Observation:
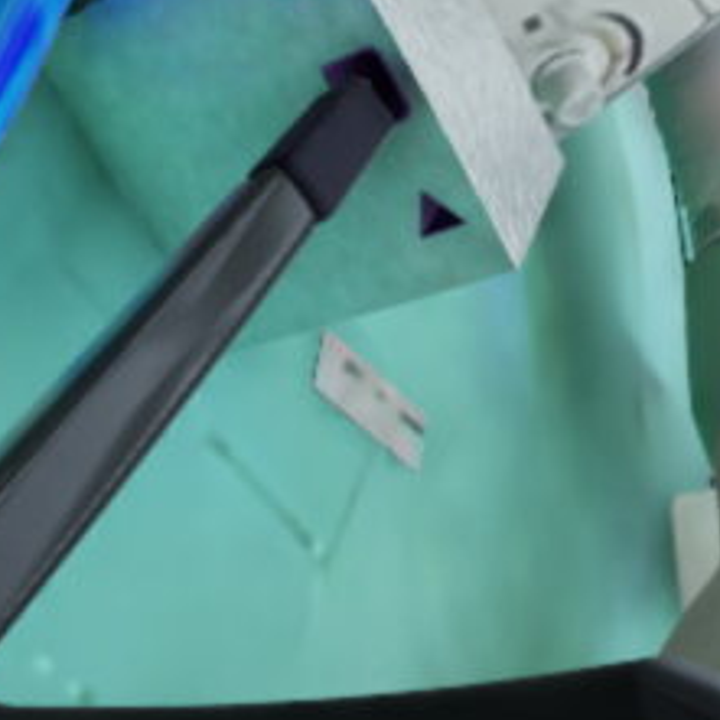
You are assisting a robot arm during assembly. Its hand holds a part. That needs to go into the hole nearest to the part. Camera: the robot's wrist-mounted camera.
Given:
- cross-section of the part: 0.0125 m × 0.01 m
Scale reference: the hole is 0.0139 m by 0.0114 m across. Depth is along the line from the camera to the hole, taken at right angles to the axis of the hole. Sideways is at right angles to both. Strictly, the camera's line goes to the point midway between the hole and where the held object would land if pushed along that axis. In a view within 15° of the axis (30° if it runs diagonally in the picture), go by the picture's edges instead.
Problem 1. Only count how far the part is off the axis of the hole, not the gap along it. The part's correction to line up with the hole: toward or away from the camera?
Toward
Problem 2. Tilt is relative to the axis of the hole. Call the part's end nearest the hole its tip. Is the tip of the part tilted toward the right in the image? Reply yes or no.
no
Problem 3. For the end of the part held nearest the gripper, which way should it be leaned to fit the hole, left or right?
left
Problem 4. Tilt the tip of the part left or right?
Right
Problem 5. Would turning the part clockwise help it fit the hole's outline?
Yes.
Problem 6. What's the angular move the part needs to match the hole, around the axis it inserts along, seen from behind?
5 degrees clockwise
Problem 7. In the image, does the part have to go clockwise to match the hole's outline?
Yes.
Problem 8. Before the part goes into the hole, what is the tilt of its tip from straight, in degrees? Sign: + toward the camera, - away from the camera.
-3°
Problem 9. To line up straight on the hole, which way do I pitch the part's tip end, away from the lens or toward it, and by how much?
Toward the lens, 3°
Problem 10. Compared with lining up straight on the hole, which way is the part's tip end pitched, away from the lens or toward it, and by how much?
Away from the lens, 3°
